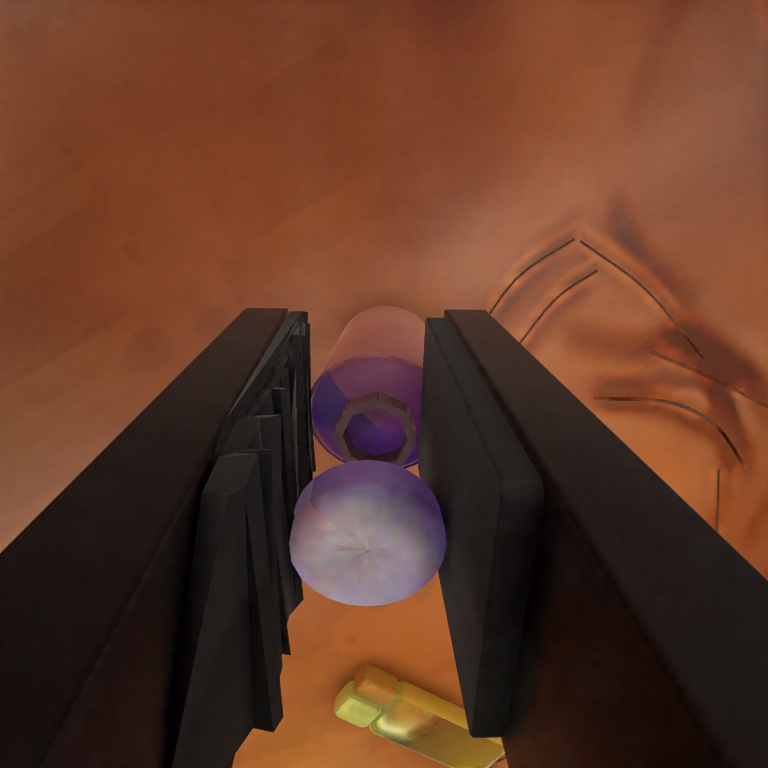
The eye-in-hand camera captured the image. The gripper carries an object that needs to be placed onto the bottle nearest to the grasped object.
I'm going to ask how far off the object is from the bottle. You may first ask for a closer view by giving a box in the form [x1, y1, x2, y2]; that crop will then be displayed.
[230, 360, 470, 600]
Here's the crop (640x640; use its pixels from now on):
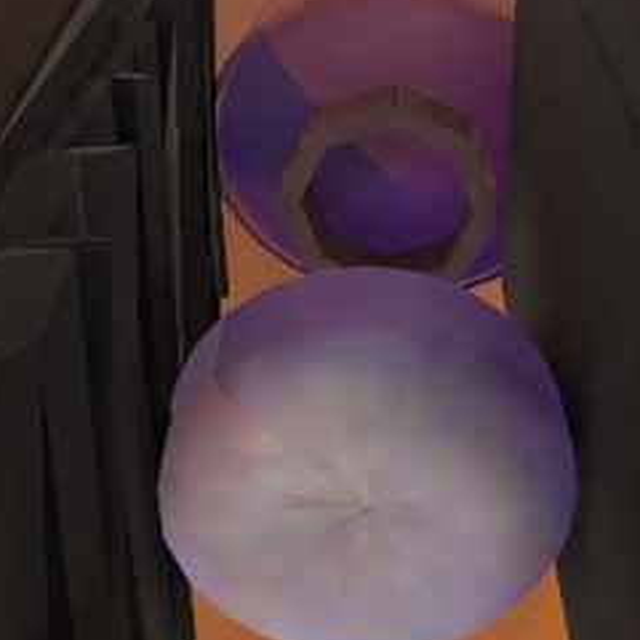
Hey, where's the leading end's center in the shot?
[367, 413]
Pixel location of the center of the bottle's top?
[387, 208]
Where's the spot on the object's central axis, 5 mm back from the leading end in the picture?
[368, 476]
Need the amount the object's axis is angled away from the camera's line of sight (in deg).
31
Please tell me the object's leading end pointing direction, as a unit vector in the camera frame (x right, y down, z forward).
[-0.04, -0.28, 0.96]
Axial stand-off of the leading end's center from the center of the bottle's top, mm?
21.0 mm
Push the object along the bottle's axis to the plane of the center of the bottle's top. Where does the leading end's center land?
[394, 211]
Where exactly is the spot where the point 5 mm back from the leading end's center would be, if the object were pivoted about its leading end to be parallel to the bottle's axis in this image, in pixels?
[357, 482]
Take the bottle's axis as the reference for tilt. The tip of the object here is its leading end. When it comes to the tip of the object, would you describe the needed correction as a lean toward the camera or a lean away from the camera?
Toward
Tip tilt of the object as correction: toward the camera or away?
As correction, the tip should be tilted 4° toward the camera.
